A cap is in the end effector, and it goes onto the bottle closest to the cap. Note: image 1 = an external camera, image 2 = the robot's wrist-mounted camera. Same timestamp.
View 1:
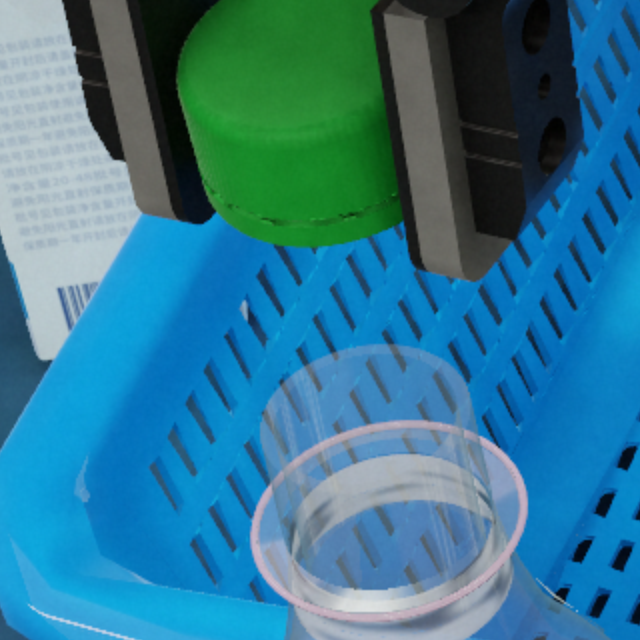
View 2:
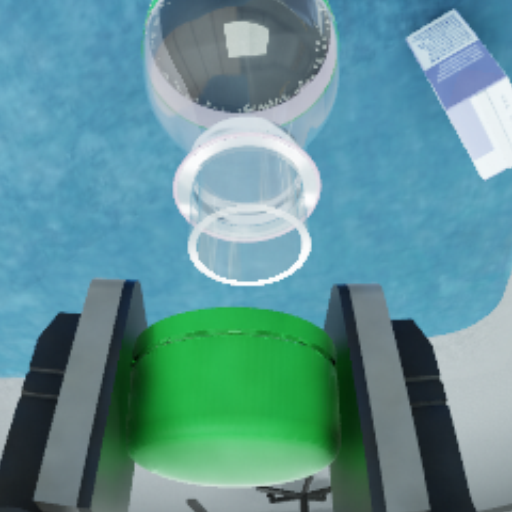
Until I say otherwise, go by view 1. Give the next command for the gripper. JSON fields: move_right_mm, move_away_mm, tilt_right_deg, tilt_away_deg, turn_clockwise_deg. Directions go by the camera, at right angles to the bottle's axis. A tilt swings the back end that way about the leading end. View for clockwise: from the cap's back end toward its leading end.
{"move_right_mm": -3.5, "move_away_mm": -10.4, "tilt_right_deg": 3, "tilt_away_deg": 2, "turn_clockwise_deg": 0}
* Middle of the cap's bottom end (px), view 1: [335, 152]
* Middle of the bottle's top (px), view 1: [364, 417]
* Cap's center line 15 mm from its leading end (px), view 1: [306, 55]
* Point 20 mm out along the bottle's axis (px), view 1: [335, 291]
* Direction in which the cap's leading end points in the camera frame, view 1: [0.23, 0.66, 0.71]
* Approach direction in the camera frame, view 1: [0.19, 0.70, 0.69]
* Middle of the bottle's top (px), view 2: [249, 248]
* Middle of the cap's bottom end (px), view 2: [234, 358]
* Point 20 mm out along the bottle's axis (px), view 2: [252, 332]
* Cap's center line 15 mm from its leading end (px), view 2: [232, 452]
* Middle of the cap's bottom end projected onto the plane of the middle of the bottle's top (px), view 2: [233, 212]
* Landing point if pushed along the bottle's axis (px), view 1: [380, 352]
